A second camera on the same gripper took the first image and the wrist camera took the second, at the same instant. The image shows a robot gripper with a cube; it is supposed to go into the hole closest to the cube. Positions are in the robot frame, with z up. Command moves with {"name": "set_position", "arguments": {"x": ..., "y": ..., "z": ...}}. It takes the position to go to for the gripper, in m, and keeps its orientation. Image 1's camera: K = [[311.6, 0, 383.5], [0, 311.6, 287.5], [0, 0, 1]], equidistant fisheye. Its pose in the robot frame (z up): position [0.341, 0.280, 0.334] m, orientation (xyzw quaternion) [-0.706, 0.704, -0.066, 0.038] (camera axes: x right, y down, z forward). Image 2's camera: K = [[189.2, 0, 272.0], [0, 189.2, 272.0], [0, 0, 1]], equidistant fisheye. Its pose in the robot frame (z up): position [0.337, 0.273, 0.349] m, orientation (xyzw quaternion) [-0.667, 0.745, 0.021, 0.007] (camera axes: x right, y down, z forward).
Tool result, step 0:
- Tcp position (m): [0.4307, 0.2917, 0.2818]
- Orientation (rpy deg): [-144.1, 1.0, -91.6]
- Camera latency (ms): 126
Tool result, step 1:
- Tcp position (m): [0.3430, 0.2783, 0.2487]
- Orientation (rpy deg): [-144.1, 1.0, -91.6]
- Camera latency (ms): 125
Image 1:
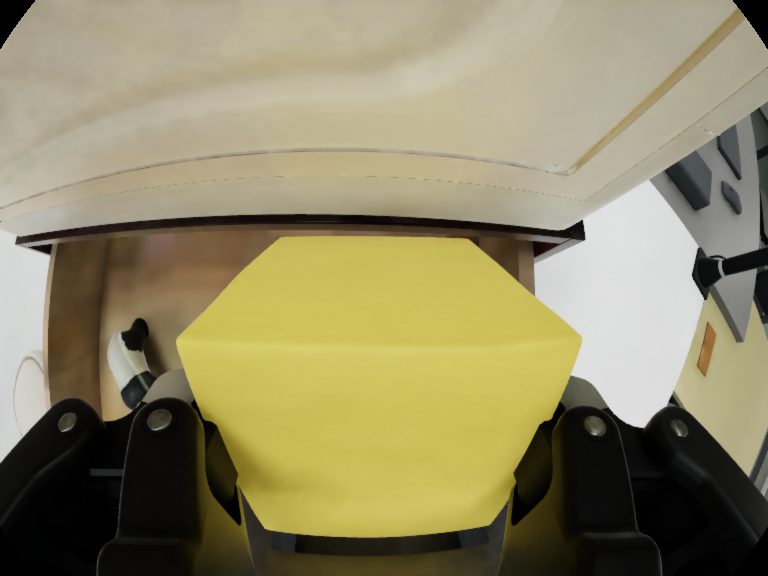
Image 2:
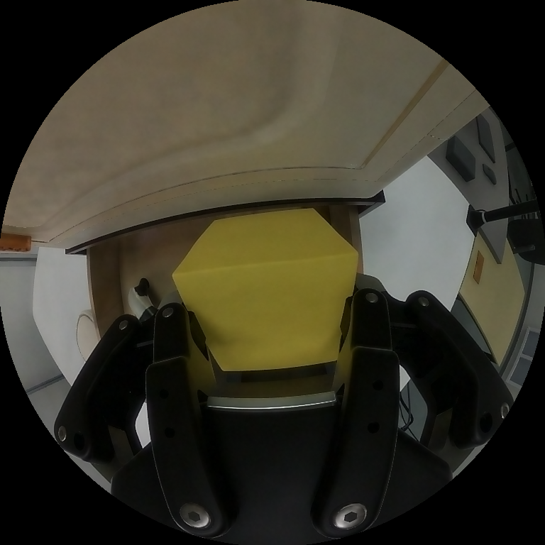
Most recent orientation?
[-144.1, 1.0, -91.6]

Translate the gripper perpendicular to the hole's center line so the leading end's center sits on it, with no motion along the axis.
{"name": "set_position", "arguments": {"x": 0.3429, "y": 0.2778, "z": 0.2489}}

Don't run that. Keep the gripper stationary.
{"name": "set_position", "arguments": {"x": 0.3430, "y": 0.2783, "z": 0.2487}}
